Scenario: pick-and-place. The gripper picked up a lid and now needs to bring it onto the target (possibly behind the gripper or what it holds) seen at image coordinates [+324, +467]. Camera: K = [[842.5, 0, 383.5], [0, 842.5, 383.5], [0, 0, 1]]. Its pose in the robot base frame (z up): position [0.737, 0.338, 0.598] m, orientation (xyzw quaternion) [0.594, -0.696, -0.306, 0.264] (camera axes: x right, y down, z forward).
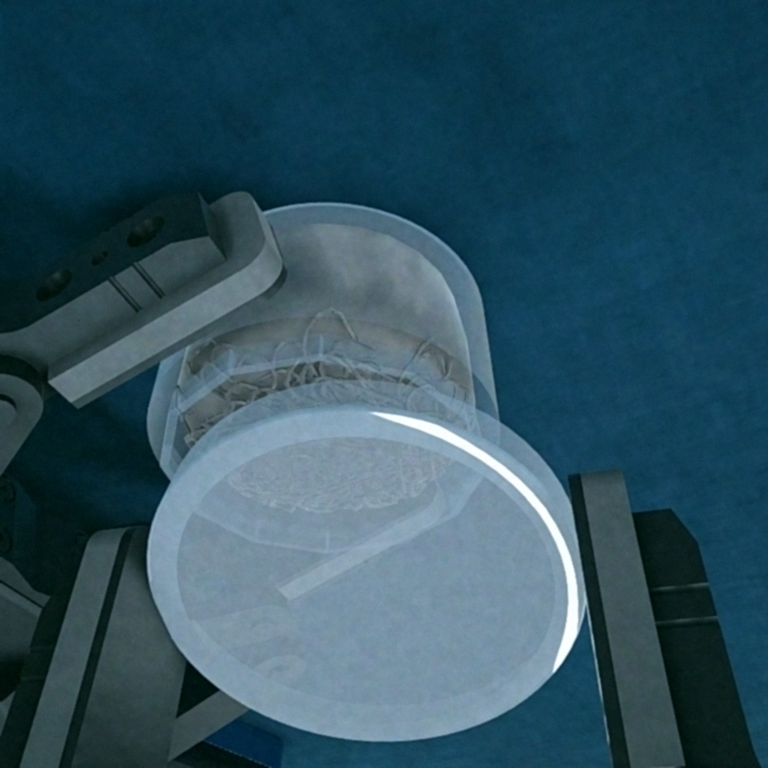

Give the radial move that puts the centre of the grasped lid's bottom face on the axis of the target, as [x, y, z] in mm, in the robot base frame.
[-4.1, 8.2, 0.0]
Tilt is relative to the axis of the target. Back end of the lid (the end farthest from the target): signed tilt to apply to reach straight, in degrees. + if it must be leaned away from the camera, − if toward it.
18°
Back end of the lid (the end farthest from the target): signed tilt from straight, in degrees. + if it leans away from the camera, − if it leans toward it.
-18°
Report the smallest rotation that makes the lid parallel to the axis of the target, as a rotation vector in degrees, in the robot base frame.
[2, -19, 0]
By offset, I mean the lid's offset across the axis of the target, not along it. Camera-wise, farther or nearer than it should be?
Nearer
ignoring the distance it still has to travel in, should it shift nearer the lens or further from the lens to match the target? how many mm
further from the lens, 5.7 mm
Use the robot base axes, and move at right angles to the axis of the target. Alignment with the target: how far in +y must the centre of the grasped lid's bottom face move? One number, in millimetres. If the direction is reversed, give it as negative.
8.2
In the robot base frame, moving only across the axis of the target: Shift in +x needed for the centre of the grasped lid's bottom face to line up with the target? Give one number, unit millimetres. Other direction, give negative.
-4.1
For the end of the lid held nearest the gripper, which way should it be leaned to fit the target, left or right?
right
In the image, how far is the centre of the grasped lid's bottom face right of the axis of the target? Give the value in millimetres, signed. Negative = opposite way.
7.2
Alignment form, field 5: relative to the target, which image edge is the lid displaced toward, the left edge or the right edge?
Right edge
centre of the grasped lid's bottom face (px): (367, 562)
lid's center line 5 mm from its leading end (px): (364, 586)
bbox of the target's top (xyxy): [162, 354, 486, 552]
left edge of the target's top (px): (159, 463)
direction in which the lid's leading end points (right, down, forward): [0.08, -0.49, 0.87]
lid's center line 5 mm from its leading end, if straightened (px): (367, 594)
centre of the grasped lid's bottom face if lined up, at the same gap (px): (317, 581)
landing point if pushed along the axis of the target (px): (369, 447)
